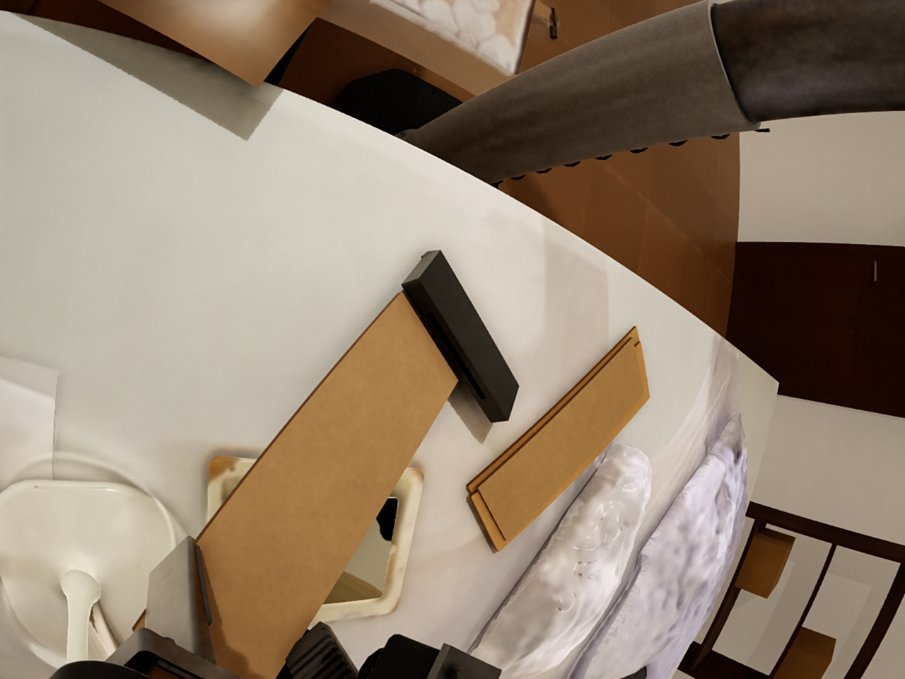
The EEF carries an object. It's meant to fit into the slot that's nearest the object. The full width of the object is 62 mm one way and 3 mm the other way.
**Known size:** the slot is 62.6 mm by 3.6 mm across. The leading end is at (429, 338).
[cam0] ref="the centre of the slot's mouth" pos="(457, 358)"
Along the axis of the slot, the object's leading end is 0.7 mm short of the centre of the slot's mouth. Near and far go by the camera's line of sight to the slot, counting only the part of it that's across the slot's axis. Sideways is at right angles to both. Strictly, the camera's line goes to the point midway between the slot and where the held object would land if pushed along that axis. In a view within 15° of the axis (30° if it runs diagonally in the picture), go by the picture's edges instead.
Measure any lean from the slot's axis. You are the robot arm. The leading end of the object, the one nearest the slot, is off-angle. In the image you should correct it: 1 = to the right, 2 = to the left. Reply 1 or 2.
2

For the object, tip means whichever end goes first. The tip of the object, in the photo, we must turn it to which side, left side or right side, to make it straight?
left

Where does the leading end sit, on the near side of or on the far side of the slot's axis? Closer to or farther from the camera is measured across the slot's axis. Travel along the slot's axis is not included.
near side

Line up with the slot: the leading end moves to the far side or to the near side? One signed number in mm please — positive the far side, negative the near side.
4

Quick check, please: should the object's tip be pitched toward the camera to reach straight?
No

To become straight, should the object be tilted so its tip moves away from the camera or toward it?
It should be tilted so its tip moves away from the camera.

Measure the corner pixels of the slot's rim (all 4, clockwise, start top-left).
(426, 313), (431, 312), (486, 398), (481, 399)

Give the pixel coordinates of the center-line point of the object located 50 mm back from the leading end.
(381, 406)

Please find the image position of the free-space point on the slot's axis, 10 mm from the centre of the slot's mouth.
(451, 370)

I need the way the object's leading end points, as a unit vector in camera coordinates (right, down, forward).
[0.42, -0.63, 0.66]

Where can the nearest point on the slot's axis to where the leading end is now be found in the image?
(457, 359)

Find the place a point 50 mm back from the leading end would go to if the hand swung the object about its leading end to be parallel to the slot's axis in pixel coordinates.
(390, 405)

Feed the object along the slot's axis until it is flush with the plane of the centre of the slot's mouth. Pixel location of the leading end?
(430, 338)

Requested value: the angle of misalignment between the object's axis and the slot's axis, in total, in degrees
6.7°
